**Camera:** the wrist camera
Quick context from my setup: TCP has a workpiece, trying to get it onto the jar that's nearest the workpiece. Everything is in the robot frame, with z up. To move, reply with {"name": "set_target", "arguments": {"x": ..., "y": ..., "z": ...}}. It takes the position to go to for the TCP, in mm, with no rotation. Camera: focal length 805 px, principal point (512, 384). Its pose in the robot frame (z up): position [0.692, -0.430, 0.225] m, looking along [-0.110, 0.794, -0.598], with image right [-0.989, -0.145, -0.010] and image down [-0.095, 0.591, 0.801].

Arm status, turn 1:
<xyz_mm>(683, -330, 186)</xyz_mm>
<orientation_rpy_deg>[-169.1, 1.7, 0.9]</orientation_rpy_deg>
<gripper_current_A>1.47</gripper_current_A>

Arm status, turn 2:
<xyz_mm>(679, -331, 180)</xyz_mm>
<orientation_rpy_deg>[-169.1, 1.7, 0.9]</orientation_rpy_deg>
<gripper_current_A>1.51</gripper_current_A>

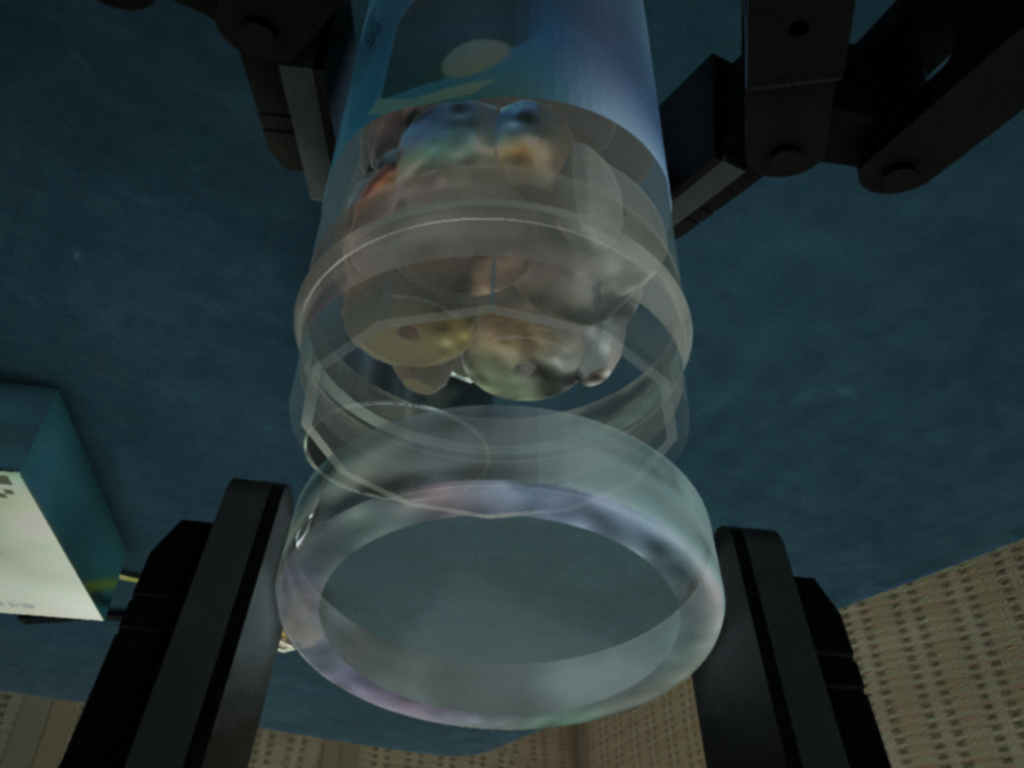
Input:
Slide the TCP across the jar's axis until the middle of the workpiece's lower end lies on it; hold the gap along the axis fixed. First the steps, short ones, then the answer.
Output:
Now at (679, -331, 180)
Move by (4, -11, 0)
x: 679 + 4 = 683
y: -331 - 11 = -342
z: 180 + 0 = 180
Answer: {"name": "set_target", "arguments": {"x": 683, "y": -342, "z": 180}}

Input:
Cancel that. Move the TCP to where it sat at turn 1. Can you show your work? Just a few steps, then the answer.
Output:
Now at (679, -331, 180)
Move by (4, 1, 6)
x: 679 + 4 = 683
y: -331 + 1 = -330
z: 180 + 6 = 186
Answer: {"name": "set_target", "arguments": {"x": 683, "y": -330, "z": 186}}

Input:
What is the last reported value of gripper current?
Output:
1.51 A

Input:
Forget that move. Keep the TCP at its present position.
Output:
{"name": "set_target", "arguments": {"x": 679, "y": -331, "z": 180}}
